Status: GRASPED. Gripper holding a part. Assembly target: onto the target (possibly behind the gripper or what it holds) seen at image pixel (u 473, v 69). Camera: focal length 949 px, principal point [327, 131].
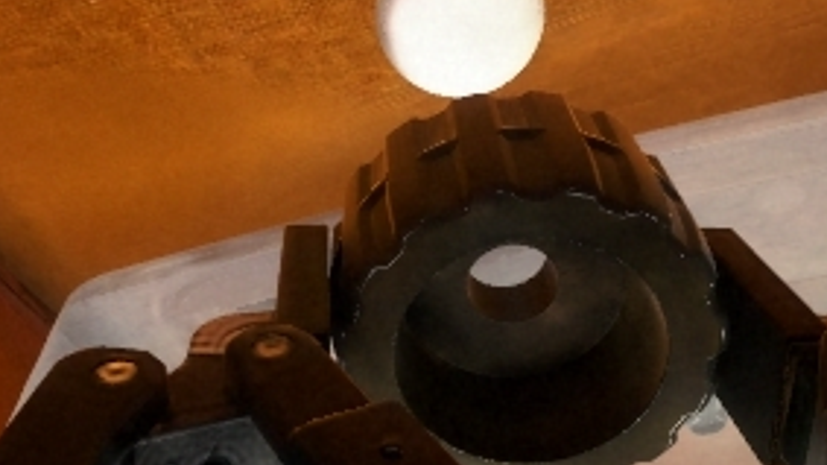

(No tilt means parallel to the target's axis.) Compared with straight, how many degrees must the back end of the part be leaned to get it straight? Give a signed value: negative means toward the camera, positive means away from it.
+23.4°
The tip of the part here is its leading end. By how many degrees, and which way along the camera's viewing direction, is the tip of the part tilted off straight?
23.4° away from the camera
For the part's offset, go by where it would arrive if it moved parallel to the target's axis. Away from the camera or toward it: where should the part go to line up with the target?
Toward it
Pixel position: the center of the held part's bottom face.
[503, 247]
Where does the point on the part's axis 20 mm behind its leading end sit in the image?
[519, 312]
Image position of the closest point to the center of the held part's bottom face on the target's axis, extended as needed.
[515, 233]
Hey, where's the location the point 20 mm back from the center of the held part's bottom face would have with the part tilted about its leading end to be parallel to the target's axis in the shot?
[527, 346]
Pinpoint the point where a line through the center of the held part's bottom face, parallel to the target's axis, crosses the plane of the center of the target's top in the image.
[463, 83]
